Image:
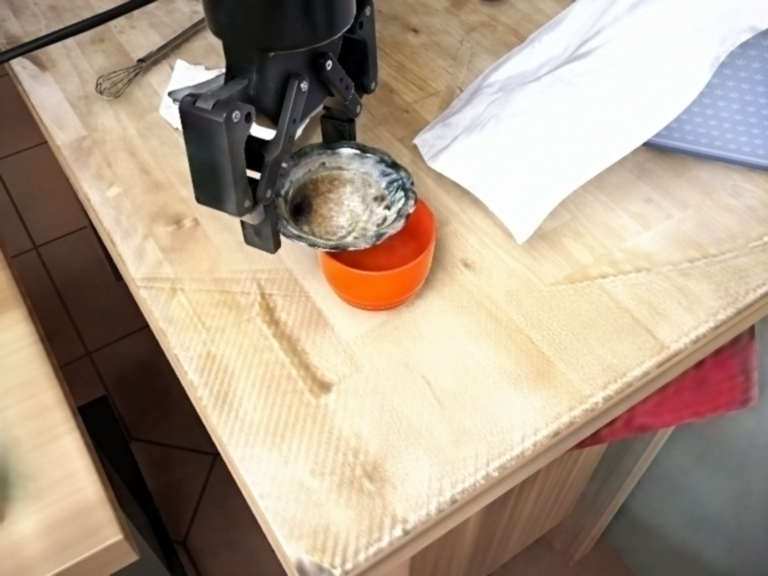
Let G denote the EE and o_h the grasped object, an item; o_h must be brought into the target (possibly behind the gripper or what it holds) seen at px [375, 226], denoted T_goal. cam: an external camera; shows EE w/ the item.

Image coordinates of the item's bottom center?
(340, 225)
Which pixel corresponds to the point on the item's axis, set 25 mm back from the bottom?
(340, 195)
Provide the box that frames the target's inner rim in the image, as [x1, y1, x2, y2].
[317, 185, 432, 270]
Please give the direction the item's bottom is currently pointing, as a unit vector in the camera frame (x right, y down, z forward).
[-0.03, 0.63, 0.78]
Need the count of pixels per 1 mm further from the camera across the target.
1.2
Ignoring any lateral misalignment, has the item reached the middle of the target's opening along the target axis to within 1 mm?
yes
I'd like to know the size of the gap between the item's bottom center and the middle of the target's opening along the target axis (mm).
0.7 mm
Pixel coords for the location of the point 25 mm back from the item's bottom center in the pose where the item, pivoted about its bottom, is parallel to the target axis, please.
(339, 196)
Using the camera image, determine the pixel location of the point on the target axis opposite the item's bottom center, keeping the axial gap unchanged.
(375, 225)
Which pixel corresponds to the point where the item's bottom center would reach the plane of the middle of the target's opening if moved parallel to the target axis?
(340, 226)
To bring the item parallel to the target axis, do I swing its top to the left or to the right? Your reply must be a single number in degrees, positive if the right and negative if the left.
-1.4
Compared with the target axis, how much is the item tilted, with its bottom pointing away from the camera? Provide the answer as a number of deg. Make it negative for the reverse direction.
-0.5
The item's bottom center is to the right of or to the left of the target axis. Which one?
left
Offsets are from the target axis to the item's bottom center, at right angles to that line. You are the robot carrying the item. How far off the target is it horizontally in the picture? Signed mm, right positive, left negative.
-21.2 mm
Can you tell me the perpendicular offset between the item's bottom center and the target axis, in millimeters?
21.3 mm
